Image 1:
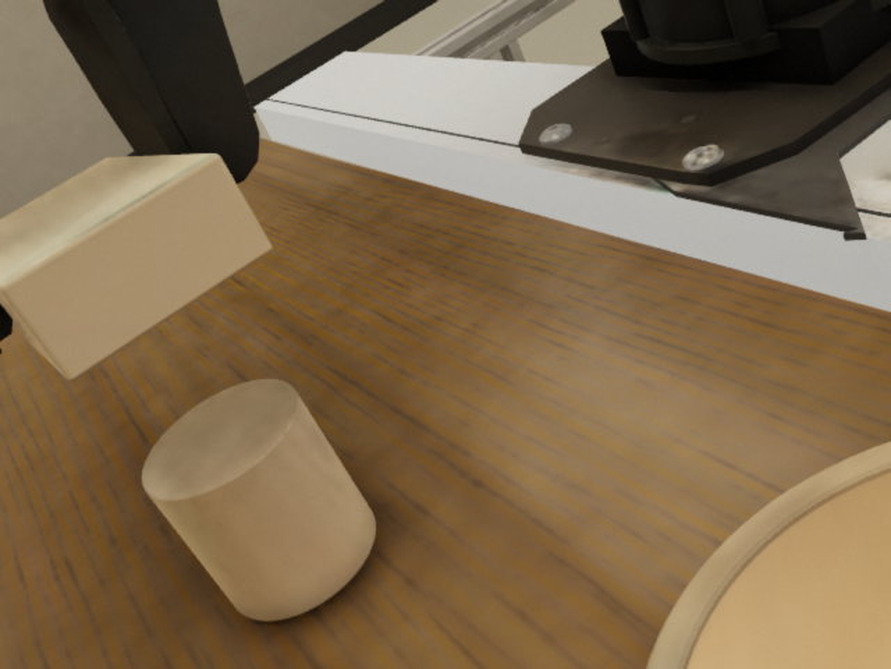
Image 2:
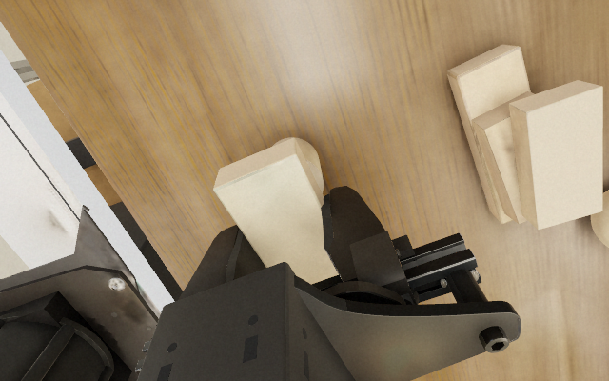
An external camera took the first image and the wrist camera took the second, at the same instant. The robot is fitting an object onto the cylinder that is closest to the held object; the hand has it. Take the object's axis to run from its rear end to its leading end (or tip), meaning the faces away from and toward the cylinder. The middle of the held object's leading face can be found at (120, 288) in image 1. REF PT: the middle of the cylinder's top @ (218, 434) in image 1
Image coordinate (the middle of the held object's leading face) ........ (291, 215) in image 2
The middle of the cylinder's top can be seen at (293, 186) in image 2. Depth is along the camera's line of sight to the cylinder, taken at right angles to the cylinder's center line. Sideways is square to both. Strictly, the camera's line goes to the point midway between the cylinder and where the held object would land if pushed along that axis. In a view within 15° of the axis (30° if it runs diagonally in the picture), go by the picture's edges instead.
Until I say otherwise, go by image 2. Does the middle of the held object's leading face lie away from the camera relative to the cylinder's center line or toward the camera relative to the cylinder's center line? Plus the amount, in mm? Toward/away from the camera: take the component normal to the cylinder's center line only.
toward, 1.6 mm

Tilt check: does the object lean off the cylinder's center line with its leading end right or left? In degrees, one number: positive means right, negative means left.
-1.0

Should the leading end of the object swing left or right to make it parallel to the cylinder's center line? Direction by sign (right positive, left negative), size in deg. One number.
1.0

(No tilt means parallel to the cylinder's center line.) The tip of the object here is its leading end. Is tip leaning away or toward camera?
toward

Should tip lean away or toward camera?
away

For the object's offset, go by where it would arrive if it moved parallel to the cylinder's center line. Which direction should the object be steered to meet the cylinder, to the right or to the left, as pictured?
It should be steered to the right.
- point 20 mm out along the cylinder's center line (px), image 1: (153, 340)
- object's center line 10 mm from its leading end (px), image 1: (83, 231)
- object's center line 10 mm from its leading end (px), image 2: (292, 231)
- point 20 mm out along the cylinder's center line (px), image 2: (293, 206)
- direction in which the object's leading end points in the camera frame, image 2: [-0.05, -0.52, 0.85]
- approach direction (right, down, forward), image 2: [-0.03, -0.44, 0.90]
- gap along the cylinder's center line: 30.4 mm
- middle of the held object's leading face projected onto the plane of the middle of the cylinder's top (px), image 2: (291, 183)
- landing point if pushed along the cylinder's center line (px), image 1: (222, 437)
